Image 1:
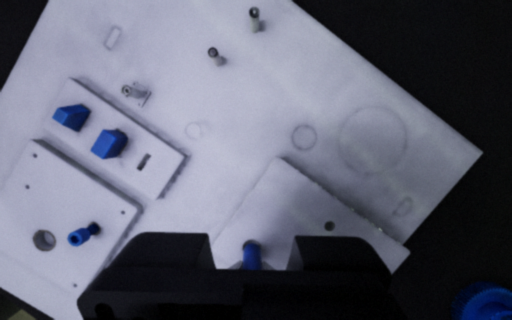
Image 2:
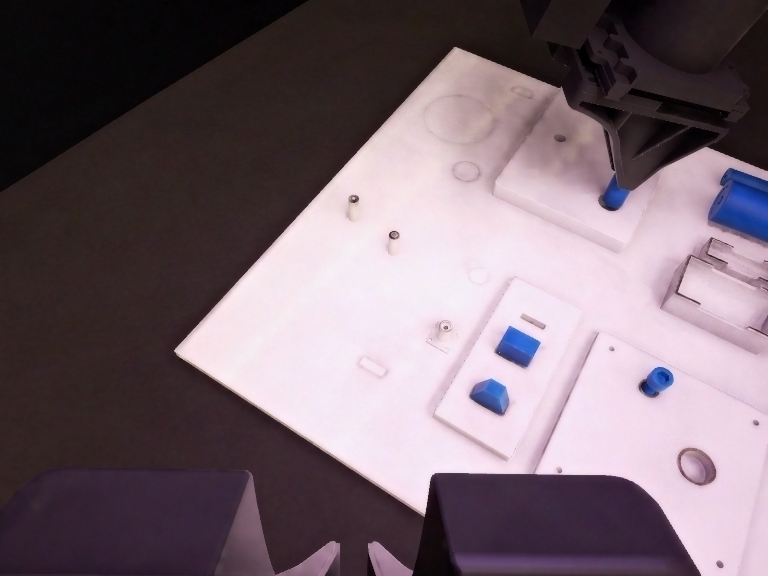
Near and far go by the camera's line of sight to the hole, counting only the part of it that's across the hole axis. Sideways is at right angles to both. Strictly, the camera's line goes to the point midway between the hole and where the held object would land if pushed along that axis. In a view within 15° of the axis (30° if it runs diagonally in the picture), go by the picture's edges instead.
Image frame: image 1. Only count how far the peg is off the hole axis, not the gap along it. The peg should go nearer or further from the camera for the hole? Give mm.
Nearer, 1.6 mm.
